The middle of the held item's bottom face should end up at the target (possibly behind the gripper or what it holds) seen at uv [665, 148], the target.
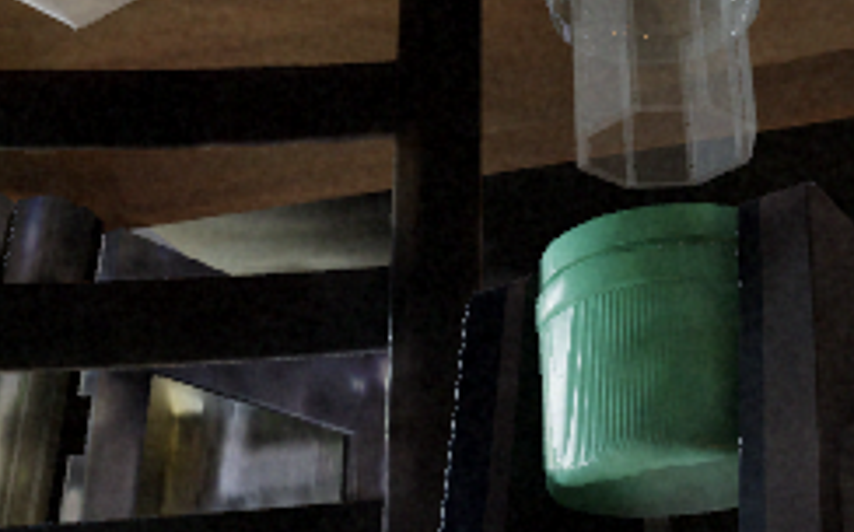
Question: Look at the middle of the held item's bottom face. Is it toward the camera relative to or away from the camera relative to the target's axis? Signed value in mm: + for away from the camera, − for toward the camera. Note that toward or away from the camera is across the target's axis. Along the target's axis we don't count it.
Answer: -5
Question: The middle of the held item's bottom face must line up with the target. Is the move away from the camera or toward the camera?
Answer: away
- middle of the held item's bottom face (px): [667, 256]
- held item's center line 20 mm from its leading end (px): [683, 458]
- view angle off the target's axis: 63 degrees
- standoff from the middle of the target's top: 14 mm
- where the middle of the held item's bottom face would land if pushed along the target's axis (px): [658, 128]
